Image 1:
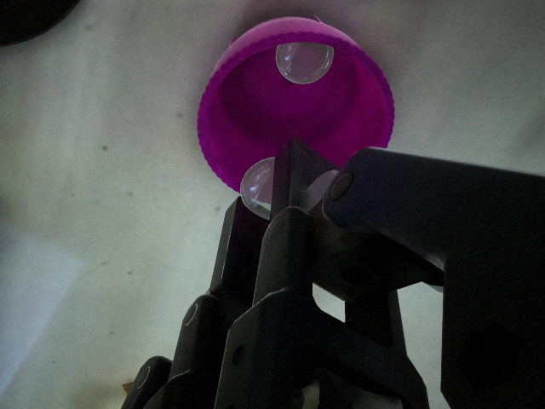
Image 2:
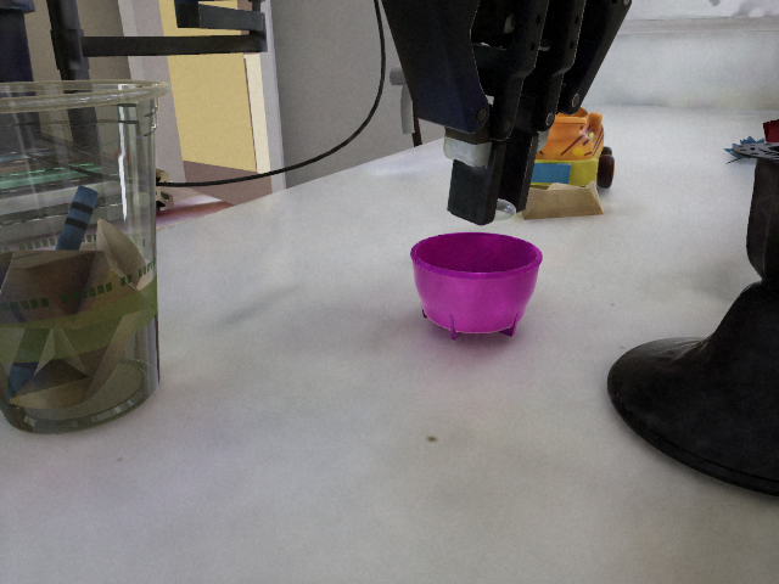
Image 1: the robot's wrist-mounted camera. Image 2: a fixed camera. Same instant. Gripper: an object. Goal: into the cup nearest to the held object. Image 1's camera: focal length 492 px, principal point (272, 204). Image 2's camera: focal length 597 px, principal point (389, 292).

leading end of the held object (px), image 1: (276, 184)
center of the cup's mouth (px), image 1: (296, 131)
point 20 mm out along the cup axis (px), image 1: (304, 171)
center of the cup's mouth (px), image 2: (475, 250)
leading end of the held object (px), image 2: (492, 215)
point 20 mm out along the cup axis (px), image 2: (477, 207)
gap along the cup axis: 14.1 mm
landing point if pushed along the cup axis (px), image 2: (490, 245)
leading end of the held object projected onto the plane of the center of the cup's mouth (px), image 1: (273, 156)
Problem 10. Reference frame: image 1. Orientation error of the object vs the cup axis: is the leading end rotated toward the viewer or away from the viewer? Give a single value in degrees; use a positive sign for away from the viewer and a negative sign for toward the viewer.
0
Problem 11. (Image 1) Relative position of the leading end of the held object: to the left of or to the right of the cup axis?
left
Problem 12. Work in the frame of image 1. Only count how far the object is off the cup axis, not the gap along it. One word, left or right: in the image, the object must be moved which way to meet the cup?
right
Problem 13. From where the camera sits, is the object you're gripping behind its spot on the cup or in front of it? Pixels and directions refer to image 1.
Behind
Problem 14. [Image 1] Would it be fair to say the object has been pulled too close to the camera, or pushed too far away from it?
pushed
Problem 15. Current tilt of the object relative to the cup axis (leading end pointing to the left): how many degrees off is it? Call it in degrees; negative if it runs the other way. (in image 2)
0
